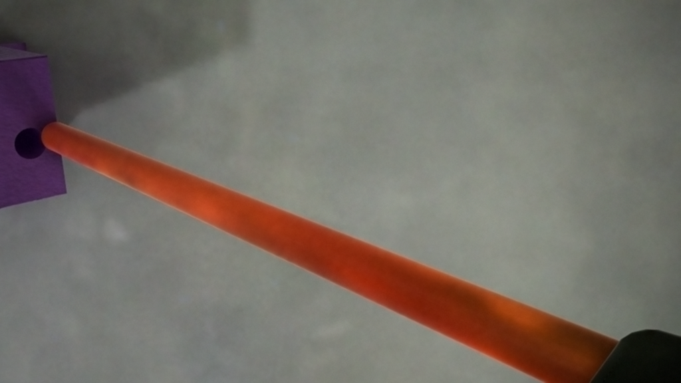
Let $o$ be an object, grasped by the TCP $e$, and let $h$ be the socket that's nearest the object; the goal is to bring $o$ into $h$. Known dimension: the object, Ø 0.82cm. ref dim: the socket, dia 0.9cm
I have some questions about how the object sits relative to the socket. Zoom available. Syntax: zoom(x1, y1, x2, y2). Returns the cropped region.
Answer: zoom(10, 80, 120, 190)
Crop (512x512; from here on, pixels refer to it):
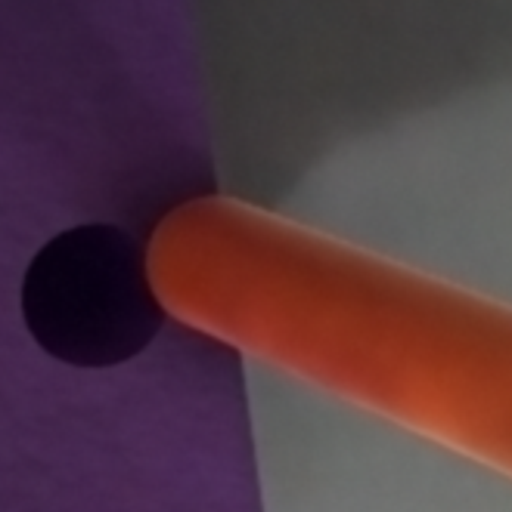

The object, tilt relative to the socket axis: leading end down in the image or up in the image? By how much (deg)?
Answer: 1.0° up

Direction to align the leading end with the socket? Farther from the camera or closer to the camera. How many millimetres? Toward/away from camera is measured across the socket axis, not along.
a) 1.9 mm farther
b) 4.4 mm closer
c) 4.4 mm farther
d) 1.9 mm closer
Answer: b

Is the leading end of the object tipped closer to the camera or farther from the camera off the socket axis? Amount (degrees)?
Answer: 1.4° farther

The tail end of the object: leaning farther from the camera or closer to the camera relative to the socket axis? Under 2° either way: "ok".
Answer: ok
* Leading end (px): (211, 261)
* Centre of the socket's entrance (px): (96, 295)
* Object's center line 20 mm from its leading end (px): (337, 315)
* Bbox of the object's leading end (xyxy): [143, 195, 277, 326]
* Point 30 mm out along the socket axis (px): (296, 379)
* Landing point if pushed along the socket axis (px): (191, 253)
